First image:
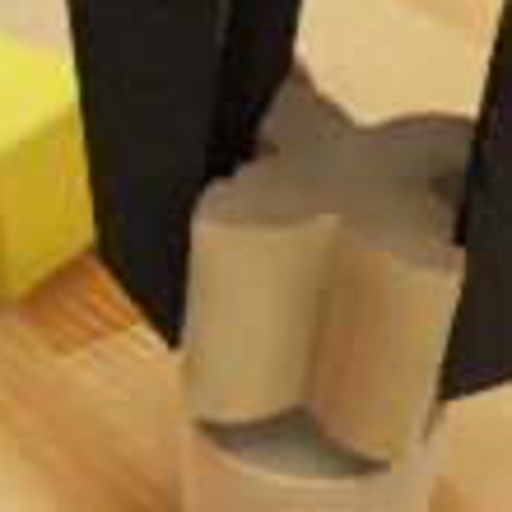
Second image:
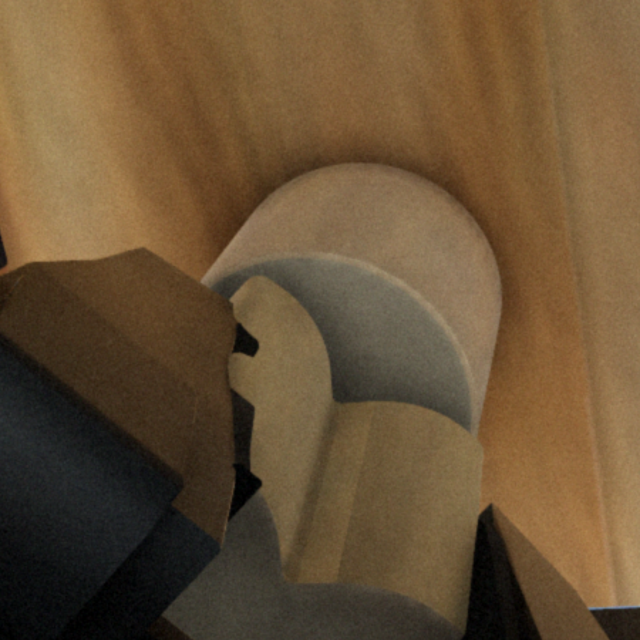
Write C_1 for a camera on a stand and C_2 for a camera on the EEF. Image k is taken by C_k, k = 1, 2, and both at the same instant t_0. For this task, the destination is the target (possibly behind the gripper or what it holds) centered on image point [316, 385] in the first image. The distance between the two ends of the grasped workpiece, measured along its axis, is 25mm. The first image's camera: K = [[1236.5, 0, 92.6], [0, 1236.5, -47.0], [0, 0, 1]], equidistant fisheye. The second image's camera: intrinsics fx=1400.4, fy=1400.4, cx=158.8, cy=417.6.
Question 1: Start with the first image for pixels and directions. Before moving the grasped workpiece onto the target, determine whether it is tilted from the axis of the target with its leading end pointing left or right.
left
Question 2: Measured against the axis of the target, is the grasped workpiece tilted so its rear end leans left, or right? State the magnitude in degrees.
4° right
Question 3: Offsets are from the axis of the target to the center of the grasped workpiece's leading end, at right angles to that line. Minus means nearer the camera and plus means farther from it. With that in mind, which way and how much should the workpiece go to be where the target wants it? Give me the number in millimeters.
+1.9 mm
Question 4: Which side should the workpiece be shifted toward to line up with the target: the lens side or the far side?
the far side
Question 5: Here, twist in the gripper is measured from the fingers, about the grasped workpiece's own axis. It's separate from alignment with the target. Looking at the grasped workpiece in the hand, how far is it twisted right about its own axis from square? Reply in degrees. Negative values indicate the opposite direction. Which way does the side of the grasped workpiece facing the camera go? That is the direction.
2
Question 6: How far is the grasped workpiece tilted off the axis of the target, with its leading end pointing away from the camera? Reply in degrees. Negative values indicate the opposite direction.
3
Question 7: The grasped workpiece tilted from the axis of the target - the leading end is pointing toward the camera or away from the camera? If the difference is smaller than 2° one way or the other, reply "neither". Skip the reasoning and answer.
away
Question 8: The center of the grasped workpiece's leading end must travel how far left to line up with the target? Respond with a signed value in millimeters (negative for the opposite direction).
-0.2
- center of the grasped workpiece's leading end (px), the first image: (317, 358)
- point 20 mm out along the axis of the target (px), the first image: (327, 241)
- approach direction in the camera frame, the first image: [0.05, 0.91, 0.41]
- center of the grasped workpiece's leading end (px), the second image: (283, 453)
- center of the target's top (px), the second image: (309, 409)
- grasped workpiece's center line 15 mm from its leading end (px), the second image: (251, 555)
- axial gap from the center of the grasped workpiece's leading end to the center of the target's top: 5.8 mm
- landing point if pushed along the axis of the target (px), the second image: (297, 425)
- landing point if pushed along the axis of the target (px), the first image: (313, 397)
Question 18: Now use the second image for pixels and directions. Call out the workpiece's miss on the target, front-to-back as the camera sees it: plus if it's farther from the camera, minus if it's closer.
+1.9 mm
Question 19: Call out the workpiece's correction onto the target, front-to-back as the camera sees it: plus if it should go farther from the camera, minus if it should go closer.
-1.9 mm
